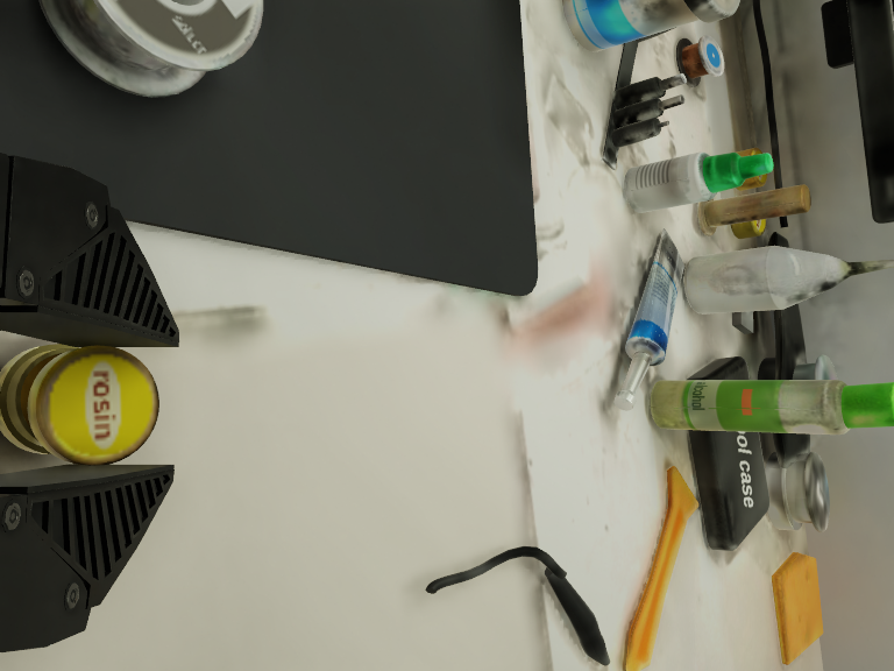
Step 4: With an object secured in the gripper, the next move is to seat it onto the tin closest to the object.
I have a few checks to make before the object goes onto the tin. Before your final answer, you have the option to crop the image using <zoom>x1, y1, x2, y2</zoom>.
<zoom>0, 260, 240, 500</zoom>
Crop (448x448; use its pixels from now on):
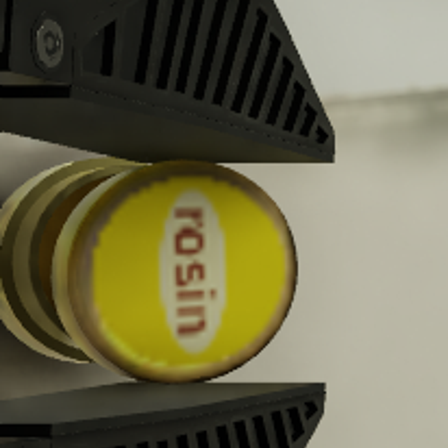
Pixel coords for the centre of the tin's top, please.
x=130, y=258
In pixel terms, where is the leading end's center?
x=170, y=271
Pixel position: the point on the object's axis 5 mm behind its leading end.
x=183, y=271
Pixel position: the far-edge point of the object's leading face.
x=278, y=265
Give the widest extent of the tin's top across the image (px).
195
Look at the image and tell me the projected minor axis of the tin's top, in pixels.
185
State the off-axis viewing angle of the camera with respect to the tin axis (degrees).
22
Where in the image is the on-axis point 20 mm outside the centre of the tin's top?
x=191, y=254
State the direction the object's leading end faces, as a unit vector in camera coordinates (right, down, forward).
[-0.68, 0.07, 0.73]
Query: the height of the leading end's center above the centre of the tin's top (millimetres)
13.0
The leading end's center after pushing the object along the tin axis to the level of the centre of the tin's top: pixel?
x=131, y=273
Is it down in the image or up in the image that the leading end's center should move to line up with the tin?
up
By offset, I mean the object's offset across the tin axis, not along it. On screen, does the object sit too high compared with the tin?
No
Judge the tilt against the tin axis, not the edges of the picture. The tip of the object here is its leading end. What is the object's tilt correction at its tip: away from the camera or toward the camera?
The tip needs 4° toward the camera.
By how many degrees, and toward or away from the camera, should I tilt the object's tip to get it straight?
4 degrees, toward the camera.
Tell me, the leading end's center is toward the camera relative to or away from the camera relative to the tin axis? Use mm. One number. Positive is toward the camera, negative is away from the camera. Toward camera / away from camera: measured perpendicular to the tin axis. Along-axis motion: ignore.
-0.2
